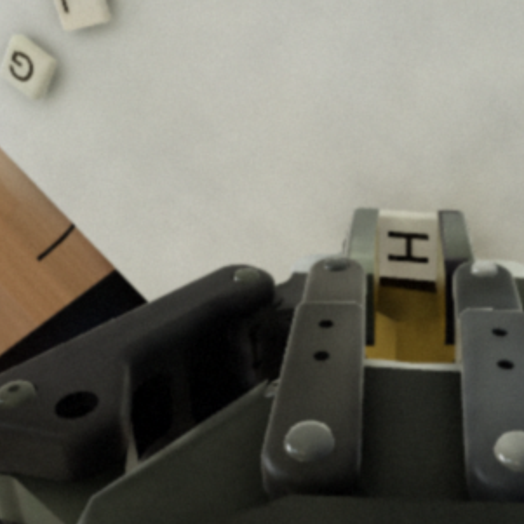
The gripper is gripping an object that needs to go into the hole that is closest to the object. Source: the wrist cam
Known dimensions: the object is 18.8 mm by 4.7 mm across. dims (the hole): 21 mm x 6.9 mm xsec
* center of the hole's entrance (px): [412, 282]
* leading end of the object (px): [410, 276]
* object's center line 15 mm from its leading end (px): [410, 227]
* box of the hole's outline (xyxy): [372, 272, 452, 294]
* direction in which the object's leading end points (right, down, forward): [0.03, 0.94, 0.34]
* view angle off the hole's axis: 61°
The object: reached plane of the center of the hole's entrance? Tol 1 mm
yes
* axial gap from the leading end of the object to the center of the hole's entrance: 0.5 mm
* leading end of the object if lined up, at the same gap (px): [412, 281]
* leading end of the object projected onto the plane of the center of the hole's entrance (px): [410, 277]
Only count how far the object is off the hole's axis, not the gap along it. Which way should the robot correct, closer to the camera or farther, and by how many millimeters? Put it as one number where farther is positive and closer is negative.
-3.0 mm
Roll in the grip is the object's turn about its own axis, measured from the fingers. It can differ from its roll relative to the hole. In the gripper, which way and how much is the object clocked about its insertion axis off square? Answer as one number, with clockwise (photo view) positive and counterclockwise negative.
8°
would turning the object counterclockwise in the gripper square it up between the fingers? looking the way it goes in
yes
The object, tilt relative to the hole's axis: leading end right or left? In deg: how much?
right, 1°
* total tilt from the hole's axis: 1°
